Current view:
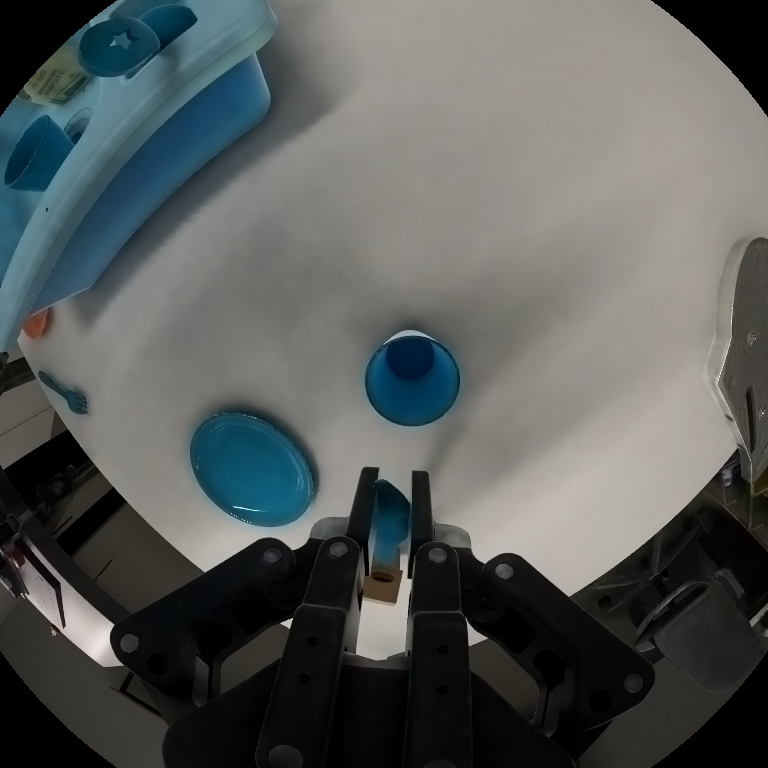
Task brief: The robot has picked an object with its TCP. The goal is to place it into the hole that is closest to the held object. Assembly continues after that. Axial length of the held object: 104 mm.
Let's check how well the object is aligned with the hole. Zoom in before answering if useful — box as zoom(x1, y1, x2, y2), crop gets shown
zoom(350, 500, 450, 600)
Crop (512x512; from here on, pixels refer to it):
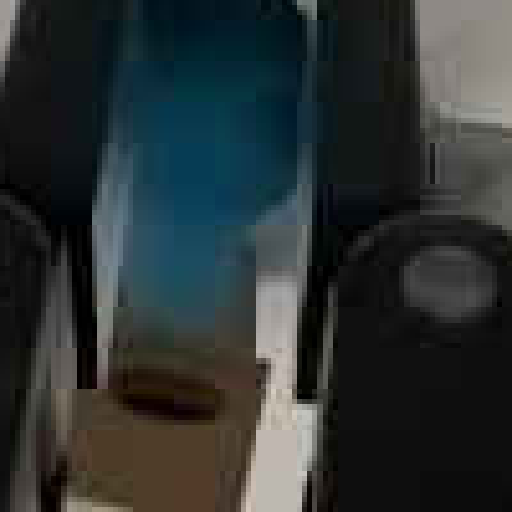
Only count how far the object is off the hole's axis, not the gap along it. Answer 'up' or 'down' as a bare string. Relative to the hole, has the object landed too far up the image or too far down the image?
up
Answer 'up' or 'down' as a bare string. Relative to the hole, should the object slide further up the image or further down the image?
down
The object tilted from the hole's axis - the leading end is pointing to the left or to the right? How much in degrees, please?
1.5° left
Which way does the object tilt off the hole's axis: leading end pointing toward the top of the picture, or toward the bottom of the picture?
Down
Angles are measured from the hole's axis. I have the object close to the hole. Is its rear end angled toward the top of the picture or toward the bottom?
Top
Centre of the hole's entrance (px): (164, 394)
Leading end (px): (174, 323)
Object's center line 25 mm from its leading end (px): (182, 265)
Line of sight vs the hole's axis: 7.5°
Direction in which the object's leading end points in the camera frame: [-0.03, 0.73, 0.68]
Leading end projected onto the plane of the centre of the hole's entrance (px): (174, 326)
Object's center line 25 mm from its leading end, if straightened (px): (176, 284)
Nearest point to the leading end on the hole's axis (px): (164, 392)
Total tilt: 5.2°
